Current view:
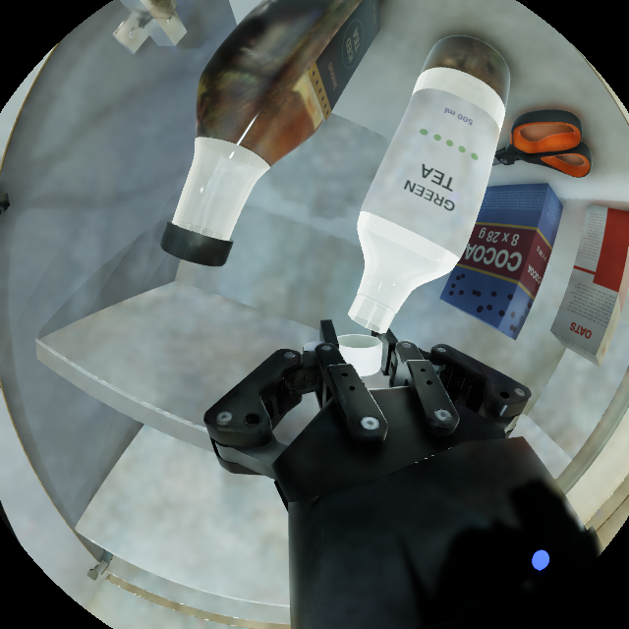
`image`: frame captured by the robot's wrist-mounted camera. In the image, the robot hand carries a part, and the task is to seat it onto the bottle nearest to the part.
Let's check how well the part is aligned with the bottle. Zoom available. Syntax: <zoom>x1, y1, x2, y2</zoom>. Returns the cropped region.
<zoom>310, 290, 410, 390</zoom>
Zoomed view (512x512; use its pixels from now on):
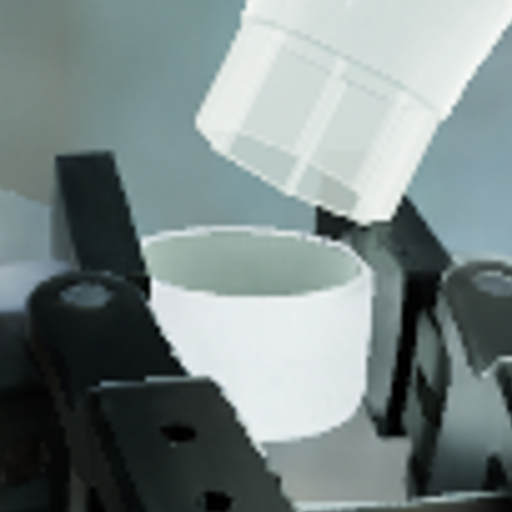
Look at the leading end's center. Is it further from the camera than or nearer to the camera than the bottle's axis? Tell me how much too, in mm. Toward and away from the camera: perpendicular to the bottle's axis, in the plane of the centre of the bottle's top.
Can't tell exactly from this view: probably between 5.0 mm nearer and 9.0 mm further. A closer look or another angle would help.
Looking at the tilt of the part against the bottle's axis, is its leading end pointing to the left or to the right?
left
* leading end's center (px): [246, 261]
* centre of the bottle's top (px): [292, 171]
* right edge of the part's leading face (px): [374, 271]
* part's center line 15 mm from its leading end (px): [239, 380]
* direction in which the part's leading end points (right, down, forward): [0.00, -0.98, -0.19]
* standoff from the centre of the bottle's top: 12.0 mm
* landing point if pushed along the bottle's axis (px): [292, 171]
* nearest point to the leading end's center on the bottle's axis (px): [246, 261]
